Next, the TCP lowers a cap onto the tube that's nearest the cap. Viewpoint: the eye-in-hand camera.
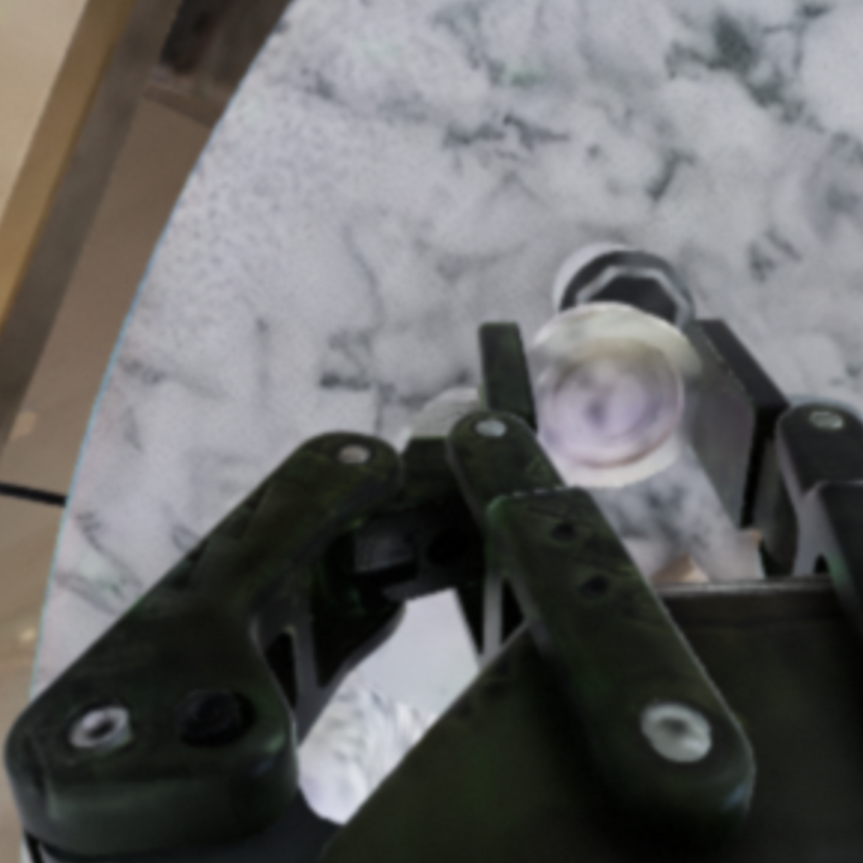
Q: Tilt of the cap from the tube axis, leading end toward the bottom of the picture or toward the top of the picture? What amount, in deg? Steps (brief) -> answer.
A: Leading end at (598, 371)
10 mm back along its center line: (606, 397)
If it were straight, that would be at (601, 379)
The difference has a component of 18.0 px toward the bottom of the picture
At about 5.55 px/mm, that's 18.0 / 5.55 = 3.2 mm
Its back end leans asin(3.2 / 10) = 19° that way, so its leading end points toward the top of the picture
=> up, 19 degrees

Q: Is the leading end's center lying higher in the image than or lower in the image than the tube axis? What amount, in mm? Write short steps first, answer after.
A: Leading end at (598, 371), tube at (632, 325)
Gap along the axis ≈ 8.9 mm
Pushed straight on, it lands at (595, 363)
Its miss has a component of 38.4 px toward the bottom of the picture
Scale that way ≈ 5.04 px/mm
Offset = 38.4 / 5.04 = 7.6 mm
=> lower, 7.6 mm

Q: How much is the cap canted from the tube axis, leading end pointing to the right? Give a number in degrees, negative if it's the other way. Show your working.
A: Leading end at (598, 371)
10 mm back along its center line: (606, 397)
If it were straight, that would be at (601, 379)
The difference has a component of 5.0 px to the right
At about 5.67 px/mm, that's 5.0 / 5.67 = 0.9 mm
Its back end leans asin(0.9 / 10) = 5° that way, so its leading end points to the left
=> -5

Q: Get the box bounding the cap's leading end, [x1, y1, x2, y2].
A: [522, 301, 673, 435]

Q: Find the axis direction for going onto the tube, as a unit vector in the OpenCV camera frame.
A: [0.07, -0.14, 0.99]

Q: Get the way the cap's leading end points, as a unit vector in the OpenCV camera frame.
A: [-0.02, -0.45, 0.89]
